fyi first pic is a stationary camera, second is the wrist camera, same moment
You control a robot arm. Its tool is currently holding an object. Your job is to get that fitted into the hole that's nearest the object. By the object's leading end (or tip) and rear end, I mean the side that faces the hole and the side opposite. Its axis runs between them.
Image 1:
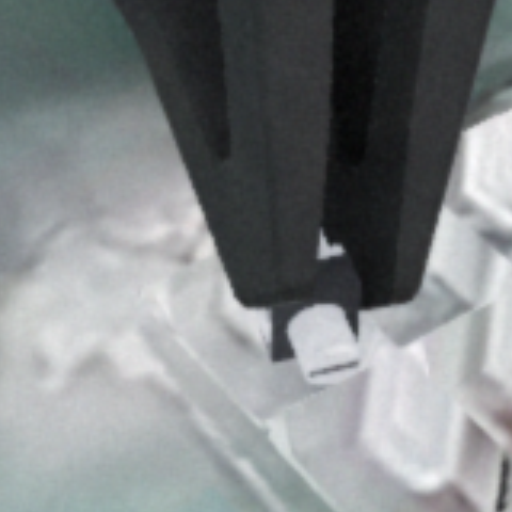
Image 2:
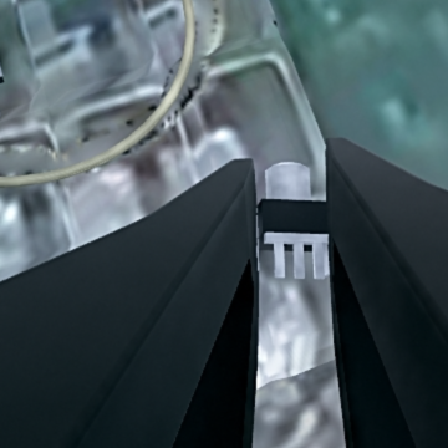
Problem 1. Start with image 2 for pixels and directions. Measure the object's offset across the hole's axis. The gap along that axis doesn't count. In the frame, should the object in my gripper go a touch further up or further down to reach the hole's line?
down
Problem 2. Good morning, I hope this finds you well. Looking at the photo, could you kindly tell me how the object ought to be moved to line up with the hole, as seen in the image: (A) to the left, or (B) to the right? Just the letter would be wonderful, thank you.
B
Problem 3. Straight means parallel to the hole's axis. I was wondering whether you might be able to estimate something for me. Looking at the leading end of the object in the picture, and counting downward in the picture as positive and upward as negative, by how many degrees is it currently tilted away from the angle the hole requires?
+5°
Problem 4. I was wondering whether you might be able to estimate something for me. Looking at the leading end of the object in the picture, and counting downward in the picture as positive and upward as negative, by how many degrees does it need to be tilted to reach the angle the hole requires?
-5°
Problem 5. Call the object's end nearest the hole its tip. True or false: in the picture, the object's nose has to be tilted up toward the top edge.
True
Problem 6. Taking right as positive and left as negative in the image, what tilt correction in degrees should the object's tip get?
5°
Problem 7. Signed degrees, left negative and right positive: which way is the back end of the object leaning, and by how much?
+5°
